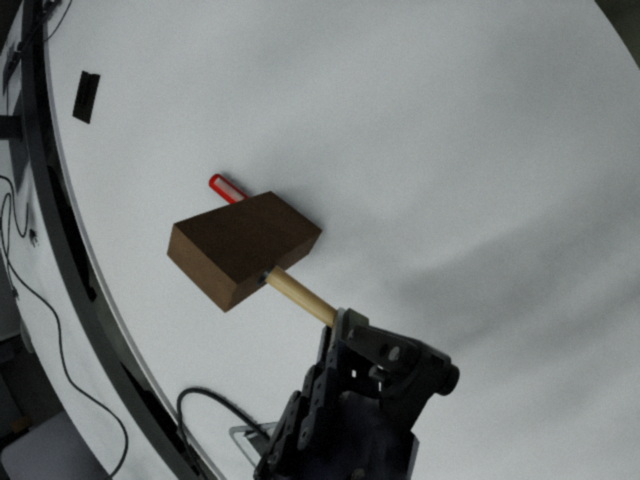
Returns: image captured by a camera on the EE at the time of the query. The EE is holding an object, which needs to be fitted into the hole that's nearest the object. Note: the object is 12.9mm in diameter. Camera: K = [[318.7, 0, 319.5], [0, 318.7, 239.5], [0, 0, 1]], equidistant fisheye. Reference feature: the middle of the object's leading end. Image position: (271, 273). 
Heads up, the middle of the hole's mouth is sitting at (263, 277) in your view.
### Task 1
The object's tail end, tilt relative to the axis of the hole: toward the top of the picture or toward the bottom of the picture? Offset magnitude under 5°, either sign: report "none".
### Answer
none
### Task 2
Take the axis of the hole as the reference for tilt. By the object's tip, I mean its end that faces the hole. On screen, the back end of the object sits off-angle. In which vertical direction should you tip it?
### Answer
Down
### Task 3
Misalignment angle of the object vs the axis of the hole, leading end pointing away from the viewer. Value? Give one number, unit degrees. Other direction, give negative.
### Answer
-6
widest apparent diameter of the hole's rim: 21 px
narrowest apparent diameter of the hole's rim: 5 px
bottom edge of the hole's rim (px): (257, 285)
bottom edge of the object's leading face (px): (265, 281)
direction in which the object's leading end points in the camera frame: [-0.81, -0.58, 0.08]
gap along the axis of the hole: 2.5 mm
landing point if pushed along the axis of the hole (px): (268, 271)
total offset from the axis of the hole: 5.0 mm
